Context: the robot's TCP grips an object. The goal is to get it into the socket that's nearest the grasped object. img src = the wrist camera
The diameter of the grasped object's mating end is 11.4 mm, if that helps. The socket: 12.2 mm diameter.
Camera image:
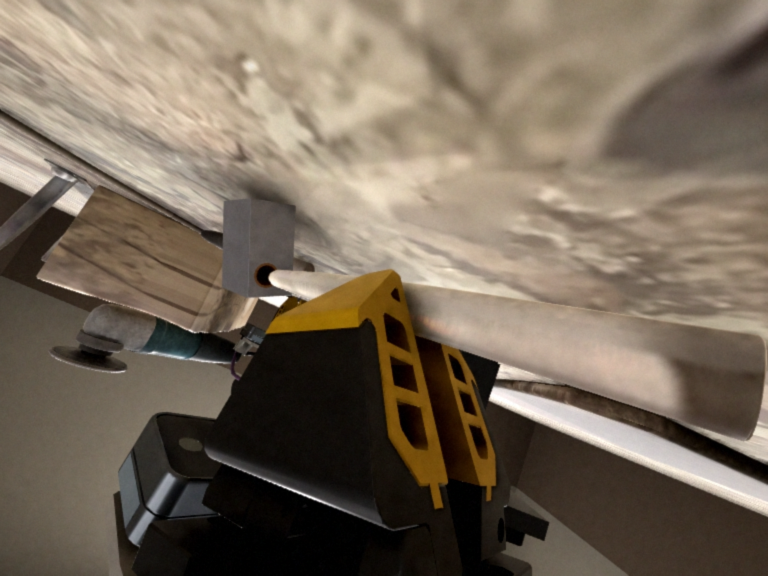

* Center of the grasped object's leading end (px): [273, 277]
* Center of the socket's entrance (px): [266, 275]
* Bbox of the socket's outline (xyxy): [256, 265, 276, 285]
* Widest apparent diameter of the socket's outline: 21 px
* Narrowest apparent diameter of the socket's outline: 19 px
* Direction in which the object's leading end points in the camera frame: [-0.72, -0.13, 0.68]
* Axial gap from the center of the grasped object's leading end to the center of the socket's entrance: 17.2 mm
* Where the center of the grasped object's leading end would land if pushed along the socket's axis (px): [260, 273]
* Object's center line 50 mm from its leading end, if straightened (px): [325, 291]

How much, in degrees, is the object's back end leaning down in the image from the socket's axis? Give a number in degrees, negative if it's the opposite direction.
-1

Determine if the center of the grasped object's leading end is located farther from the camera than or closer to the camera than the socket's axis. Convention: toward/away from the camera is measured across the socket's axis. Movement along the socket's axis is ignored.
Closer

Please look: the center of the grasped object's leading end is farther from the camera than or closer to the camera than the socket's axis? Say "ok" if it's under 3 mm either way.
Closer

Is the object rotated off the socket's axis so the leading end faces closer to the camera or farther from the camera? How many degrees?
Closer, 1°
